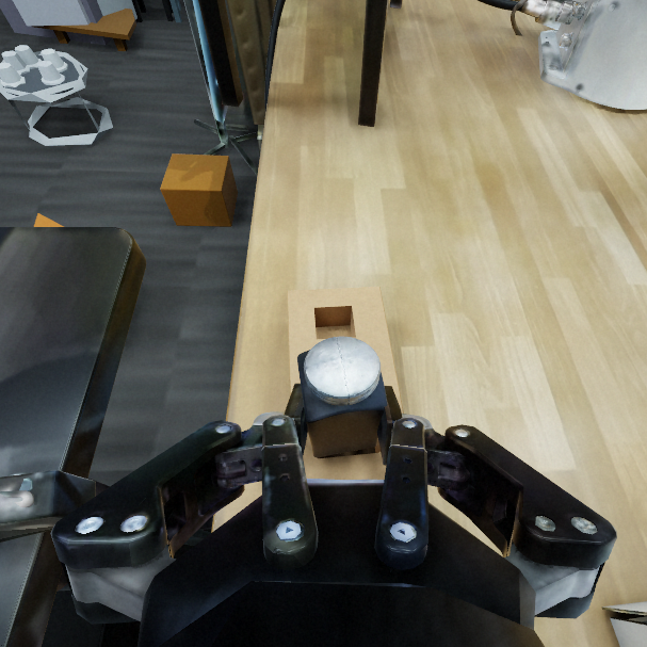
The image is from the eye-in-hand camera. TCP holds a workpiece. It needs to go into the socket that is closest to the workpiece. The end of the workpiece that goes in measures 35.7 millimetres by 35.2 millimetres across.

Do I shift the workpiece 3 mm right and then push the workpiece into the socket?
No. Twist the workpiece 5° clockwise, as seen from its top. Then make that move, and slide it straight in.
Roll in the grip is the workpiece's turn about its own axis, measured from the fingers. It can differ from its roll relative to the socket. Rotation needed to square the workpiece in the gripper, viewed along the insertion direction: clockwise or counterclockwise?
Clockwise
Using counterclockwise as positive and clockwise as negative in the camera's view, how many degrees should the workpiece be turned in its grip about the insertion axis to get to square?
-12°
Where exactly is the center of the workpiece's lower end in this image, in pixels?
(340, 422)
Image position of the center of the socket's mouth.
(345, 424)
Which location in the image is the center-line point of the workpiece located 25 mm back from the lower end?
(341, 405)
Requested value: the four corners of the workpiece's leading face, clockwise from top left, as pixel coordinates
(304, 399), (364, 390), (377, 447), (313, 459)
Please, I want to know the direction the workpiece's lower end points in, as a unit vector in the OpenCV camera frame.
[-0.07, 0.49, 0.87]
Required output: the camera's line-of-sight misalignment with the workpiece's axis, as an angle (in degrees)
21
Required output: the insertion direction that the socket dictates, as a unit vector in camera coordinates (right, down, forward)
[-0.07, 0.48, 0.87]
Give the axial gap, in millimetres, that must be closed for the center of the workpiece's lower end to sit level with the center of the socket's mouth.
1 mm
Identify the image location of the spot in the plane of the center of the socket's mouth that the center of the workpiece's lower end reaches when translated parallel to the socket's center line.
(340, 423)
